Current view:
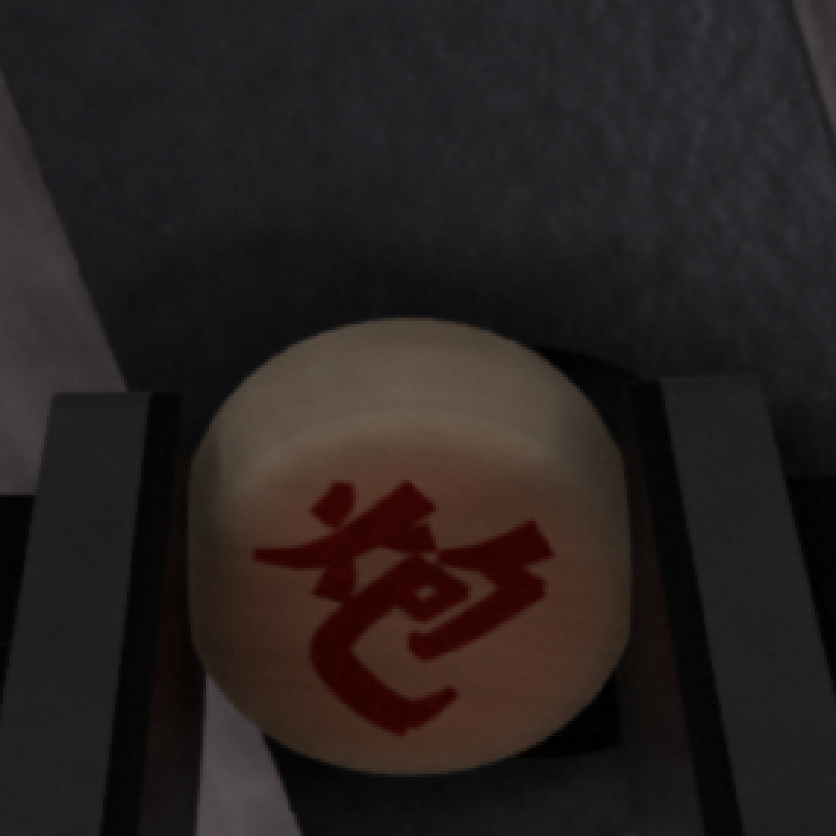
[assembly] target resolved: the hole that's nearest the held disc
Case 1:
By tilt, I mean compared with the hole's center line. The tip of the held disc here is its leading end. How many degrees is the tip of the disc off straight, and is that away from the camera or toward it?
10°, toward the camera

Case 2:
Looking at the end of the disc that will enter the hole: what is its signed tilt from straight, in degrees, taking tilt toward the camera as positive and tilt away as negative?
10°

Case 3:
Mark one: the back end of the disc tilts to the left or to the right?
right

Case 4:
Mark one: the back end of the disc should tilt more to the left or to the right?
left

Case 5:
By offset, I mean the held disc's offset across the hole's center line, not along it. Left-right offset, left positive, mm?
7 mm

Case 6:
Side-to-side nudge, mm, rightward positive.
7 mm

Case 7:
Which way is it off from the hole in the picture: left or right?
Left

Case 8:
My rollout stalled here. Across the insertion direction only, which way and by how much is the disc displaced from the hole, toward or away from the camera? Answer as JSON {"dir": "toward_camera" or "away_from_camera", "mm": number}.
{"dir": "toward_camera", "mm": 6}

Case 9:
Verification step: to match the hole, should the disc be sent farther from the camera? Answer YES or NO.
YES

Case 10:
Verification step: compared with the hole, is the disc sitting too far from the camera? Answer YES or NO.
NO
